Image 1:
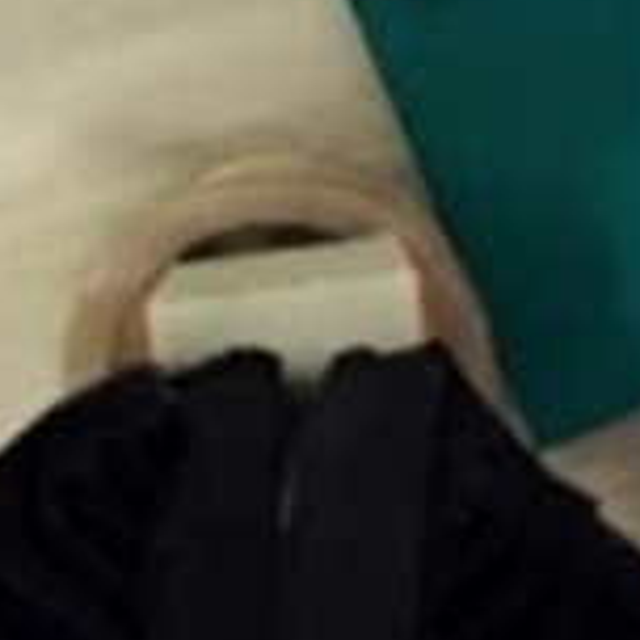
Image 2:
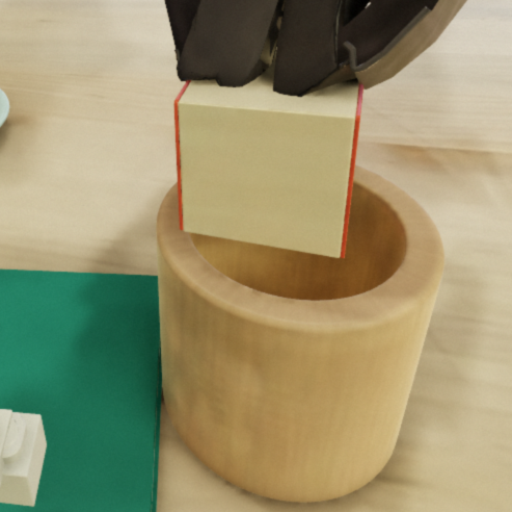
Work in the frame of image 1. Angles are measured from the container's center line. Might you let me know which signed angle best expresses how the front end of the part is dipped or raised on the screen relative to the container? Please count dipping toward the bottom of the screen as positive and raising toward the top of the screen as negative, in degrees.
-2°

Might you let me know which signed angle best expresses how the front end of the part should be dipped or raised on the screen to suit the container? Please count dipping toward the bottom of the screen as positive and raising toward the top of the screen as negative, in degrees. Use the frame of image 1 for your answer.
+2°

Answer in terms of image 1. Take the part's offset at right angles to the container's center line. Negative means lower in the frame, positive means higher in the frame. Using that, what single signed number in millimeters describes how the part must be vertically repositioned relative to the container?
-5.6 mm

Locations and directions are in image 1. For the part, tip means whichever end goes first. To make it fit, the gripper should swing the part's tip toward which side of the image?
Right

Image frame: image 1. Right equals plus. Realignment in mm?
-3.5 mm

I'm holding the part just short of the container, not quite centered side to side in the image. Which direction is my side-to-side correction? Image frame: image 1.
Leftward.

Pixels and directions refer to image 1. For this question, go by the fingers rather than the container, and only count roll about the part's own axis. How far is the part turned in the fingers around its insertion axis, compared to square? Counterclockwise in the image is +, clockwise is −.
10°

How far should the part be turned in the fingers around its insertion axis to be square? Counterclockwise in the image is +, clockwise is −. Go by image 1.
-10°

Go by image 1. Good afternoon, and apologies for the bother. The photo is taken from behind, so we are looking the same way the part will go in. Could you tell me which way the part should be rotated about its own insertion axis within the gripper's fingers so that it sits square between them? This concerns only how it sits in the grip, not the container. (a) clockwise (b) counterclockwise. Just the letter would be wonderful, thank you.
a
